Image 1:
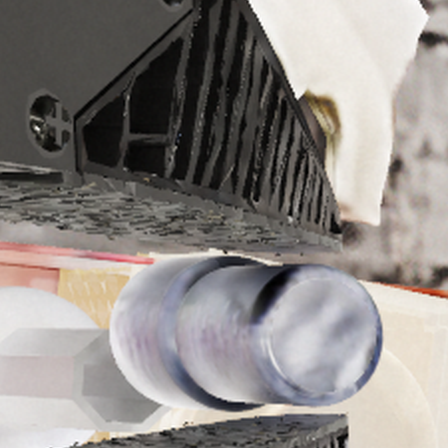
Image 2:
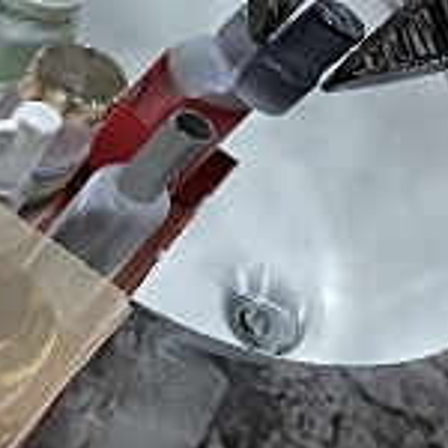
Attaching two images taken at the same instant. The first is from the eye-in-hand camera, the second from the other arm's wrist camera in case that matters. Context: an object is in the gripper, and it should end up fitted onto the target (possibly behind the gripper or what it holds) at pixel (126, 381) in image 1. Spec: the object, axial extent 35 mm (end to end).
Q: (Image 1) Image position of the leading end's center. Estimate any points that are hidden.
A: [187, 333]

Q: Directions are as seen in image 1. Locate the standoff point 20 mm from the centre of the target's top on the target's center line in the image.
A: [194, 384]

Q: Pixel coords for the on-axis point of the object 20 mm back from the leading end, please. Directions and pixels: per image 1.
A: [262, 334]

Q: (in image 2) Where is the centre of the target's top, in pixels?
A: [193, 126]

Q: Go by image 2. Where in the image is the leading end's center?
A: [259, 92]

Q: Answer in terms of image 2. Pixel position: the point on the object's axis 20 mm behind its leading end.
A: [305, 49]

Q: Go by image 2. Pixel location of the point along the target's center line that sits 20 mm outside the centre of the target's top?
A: [234, 84]

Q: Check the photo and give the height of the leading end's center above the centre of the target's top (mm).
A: 21.7 mm

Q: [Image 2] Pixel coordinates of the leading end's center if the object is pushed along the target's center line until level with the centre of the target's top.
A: [214, 136]

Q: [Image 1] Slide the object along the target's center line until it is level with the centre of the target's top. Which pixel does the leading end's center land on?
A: [113, 332]

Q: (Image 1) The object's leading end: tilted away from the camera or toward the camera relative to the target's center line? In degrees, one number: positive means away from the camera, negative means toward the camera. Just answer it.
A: 1

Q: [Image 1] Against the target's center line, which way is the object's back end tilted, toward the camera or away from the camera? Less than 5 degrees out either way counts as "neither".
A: neither

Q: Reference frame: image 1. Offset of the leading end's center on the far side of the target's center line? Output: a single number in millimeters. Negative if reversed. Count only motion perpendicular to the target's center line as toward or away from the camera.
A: -1.8

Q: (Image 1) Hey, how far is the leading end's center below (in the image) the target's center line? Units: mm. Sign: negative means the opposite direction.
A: -7.2

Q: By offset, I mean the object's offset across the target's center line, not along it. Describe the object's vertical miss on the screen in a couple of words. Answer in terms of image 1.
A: Too far up

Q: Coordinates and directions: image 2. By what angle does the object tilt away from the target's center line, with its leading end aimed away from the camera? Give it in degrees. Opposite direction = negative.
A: -1
